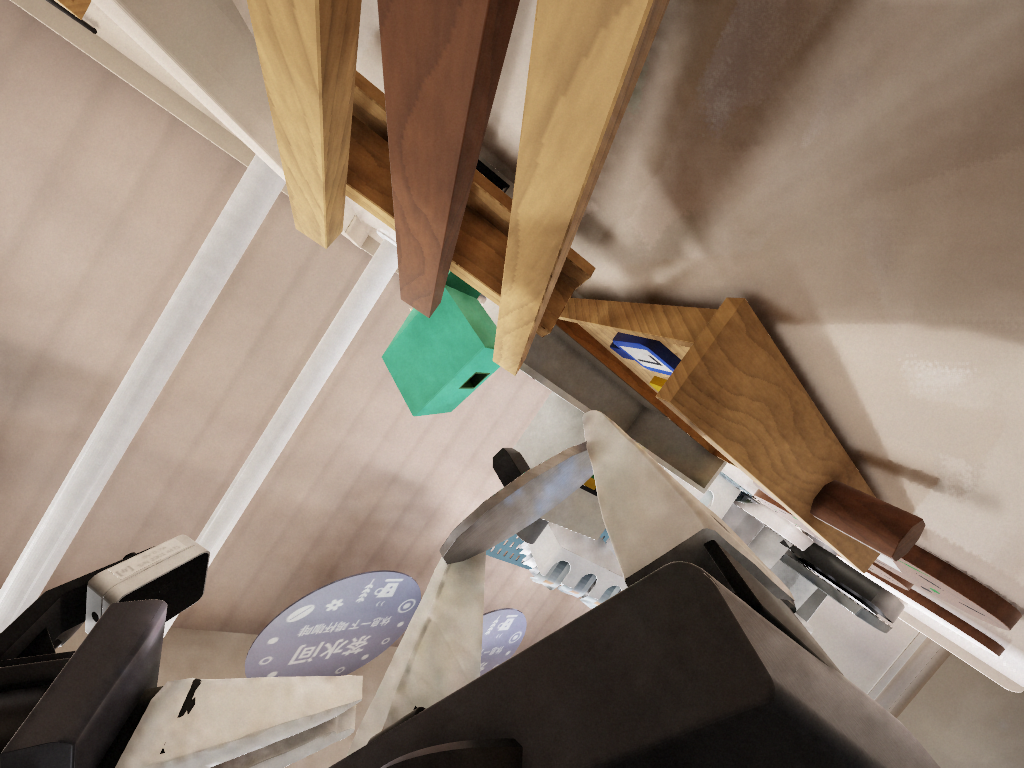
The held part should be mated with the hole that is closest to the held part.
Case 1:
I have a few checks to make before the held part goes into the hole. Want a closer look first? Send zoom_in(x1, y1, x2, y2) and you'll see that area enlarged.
zoom_in(380, 340, 600, 560)
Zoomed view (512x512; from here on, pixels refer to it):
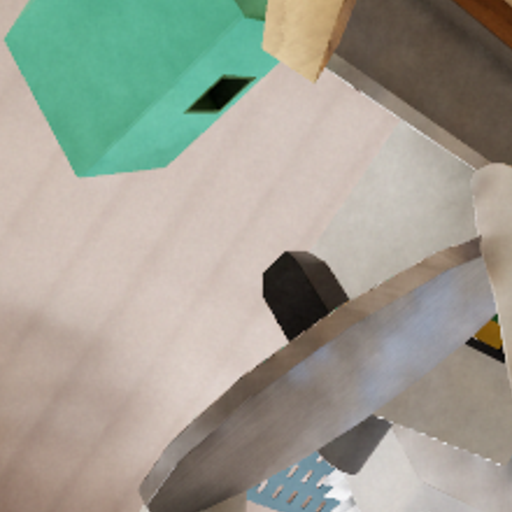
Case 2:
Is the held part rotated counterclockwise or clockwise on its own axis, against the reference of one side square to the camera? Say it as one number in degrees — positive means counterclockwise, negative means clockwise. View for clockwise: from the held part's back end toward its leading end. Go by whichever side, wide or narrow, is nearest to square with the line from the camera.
29
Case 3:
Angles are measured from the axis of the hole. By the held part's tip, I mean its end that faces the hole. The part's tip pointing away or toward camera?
away
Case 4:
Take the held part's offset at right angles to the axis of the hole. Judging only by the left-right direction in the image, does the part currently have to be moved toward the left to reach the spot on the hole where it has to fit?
No
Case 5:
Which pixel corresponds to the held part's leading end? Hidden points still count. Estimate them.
(284, 261)
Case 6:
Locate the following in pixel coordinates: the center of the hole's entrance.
(220, 94)
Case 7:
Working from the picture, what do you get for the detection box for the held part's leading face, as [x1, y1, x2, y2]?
[257, 247, 309, 275]
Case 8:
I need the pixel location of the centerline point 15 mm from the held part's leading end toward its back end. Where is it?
(326, 330)
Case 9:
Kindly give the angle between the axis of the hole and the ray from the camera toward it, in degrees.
69
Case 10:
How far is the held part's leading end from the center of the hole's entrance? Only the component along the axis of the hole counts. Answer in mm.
35.4 mm
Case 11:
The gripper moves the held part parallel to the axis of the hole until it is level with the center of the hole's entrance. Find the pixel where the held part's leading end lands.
(192, 112)
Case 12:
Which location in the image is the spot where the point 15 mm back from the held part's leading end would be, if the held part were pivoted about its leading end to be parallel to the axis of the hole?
(327, 332)
